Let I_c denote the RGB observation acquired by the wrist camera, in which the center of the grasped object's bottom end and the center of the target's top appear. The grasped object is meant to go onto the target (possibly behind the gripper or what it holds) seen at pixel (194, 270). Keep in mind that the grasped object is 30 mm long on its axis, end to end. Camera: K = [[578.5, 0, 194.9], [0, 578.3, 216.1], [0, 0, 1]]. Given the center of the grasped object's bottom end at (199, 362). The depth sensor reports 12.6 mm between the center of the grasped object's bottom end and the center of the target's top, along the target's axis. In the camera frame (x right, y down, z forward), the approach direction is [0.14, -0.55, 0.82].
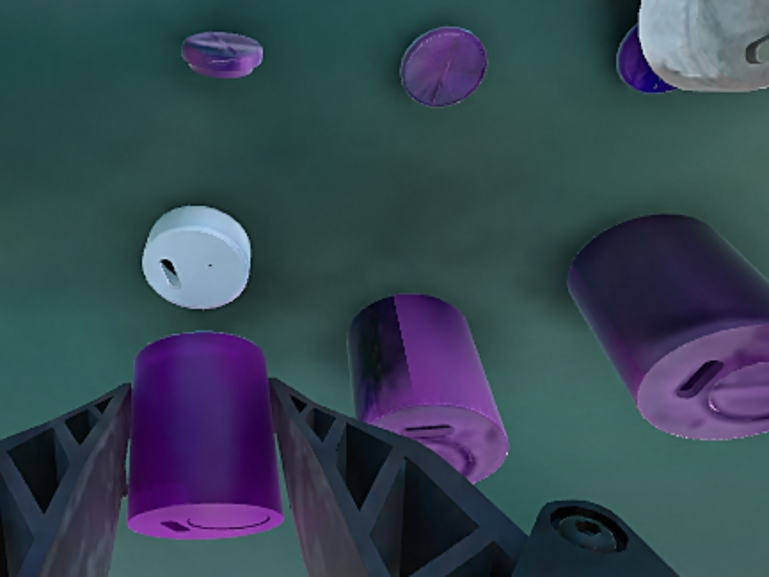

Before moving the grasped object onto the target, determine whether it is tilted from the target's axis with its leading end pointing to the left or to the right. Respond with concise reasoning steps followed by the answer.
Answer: Leading end at (199, 362)
30 mm back along its center line: (205, 523)
If it were straight, that would be at (175, 501)
The difference has a component of 35.3 px to the right
At about 5.91 px/mm, that's 35.3 / 5.91 = 6.0 mm
Its back end leans asin(6.0 / 30) = 12° that way, so its leading end points to the left
Answer: Left

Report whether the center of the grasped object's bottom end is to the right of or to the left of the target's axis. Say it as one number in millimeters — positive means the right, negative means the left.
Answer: 4.8

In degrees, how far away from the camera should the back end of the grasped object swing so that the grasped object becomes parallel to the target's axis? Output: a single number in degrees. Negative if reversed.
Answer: -15

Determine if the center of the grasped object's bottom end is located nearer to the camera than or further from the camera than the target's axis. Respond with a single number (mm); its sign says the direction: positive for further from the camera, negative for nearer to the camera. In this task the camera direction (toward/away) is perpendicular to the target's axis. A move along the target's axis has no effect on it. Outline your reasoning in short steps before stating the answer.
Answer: Leading end at (199, 362), target at (194, 270)
Gap along the axis ≈ 12.6 mm
Pushed straight on, it lands at (207, 320)
Its miss has a component of 46.2 px further from the camera
Scale that way ≈ 3.41 px/mm
Offset = 46.2 / 3.41 = 13.5 mm
Answer: 13.5

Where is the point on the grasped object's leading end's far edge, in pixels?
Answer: (190, 389)

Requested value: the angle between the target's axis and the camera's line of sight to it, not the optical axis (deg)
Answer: 40

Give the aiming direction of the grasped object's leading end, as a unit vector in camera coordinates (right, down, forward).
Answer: [-0.03, -0.77, 0.64]

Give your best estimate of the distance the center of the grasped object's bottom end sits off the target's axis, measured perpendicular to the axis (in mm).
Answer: 14.4
